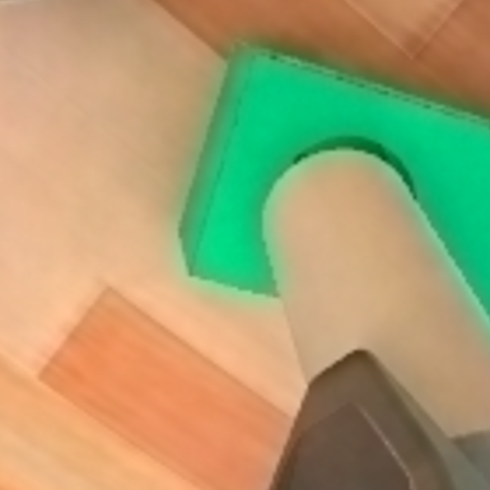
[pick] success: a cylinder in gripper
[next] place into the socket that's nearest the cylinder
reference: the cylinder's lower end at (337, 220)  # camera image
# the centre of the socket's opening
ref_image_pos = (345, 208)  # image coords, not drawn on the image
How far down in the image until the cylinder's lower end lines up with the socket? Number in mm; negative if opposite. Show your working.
Leading end at (337, 220), socket at (345, 208)
Gap along the axis ≈ 11.5 mm
Pushed straight in, it lands at (326, 208)
Its miss has a component of 2.0 px up in the image
Scale that way ≈ 4.76 px/mm
Offset = 2.0 / 4.76 = 0.4 mm
So: 0.4
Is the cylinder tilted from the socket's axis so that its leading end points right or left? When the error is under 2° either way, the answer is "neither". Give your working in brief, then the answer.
Leading end at (337, 220)
50 mm back along its center line: (398, 355)
If it were straight, that would be at (405, 294)
The difference has a component of 5.9 px left
At about 6.43 px/mm, that's 5.9 / 6.43 = 0.9 mm
Its rear end leans asin(0.9 / 50) = 1° that way, so its leading end points right
So: neither
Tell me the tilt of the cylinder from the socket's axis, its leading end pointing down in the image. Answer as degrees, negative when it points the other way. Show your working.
Leading end at (337, 220)
50 mm back along its center line: (398, 355)
If it were straight, that would be at (405, 294)
The difference has a component of 62.7 px down in the image
At about 6.24 px/mm, that's 62.7 / 6.24 = 10.0 mm
Its rear end leans asin(10.0 / 50) = 12° that way, so its leading end points up in the image
So: -12
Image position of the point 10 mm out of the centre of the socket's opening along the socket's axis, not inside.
(356, 219)
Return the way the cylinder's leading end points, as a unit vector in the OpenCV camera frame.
[-0.26, -0.37, 0.89]
